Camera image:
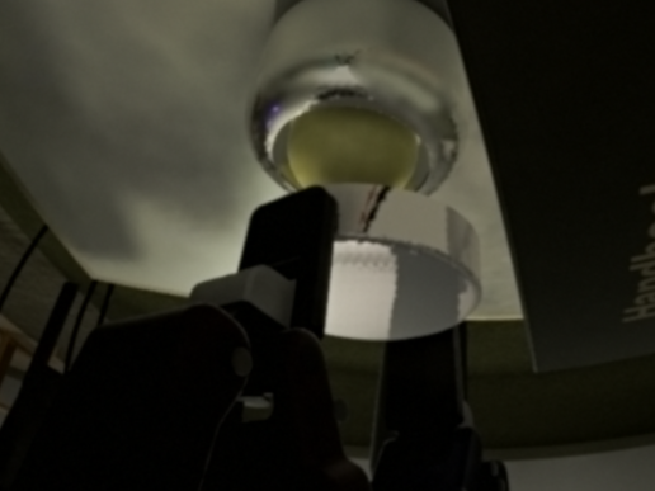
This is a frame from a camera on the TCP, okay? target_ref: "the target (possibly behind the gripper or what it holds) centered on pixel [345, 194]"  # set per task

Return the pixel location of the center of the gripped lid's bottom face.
[365, 251]

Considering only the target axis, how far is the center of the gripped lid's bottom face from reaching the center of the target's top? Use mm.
19 mm

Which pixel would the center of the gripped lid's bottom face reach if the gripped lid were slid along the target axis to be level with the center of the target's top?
[371, 197]

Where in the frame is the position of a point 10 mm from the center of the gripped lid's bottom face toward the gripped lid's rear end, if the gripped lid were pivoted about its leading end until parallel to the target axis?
[361, 282]
